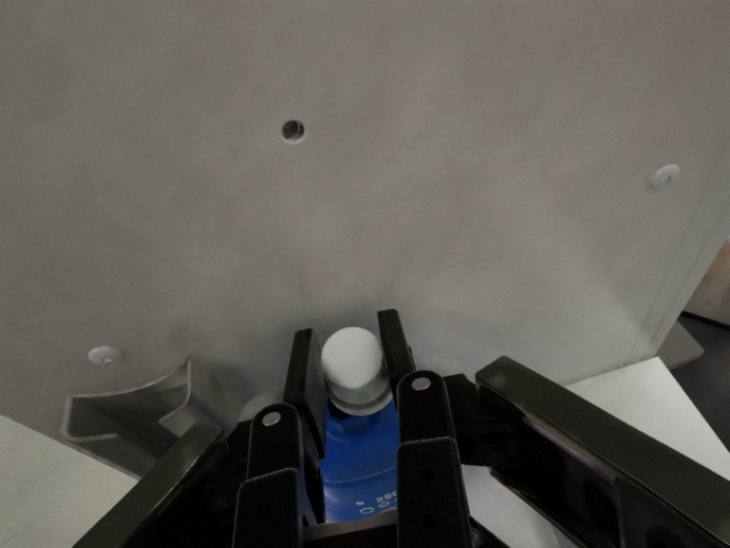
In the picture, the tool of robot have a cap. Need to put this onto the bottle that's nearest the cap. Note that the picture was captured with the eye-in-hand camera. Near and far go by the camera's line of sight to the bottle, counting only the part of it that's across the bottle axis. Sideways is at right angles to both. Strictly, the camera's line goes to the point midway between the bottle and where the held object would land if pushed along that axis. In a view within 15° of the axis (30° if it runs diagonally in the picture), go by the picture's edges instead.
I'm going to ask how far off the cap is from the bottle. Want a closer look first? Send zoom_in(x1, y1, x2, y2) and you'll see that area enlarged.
zoom_in(270, 300, 460, 490)
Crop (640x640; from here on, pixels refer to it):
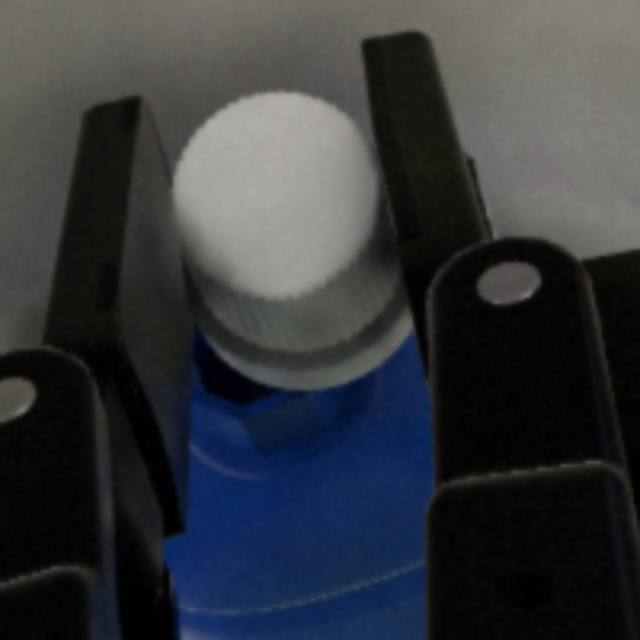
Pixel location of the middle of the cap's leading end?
(306, 265)
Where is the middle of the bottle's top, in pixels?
(249, 329)
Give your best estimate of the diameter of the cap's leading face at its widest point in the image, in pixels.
247
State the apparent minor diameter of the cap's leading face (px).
239
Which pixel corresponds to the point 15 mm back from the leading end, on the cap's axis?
(284, 218)
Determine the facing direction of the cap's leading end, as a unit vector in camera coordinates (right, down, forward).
[0.13, 0.48, 0.87]
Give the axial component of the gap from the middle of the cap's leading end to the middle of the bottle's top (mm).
11
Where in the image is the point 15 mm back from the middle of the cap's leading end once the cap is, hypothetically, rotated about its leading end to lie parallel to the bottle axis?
(275, 197)
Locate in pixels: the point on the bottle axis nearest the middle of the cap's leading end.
(225, 285)
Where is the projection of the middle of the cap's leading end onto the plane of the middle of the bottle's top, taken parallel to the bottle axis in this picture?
(327, 310)
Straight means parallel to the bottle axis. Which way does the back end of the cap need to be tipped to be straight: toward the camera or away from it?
The back end needs to be tipped away from the camera.
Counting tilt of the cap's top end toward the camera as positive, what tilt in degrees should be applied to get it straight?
-9°
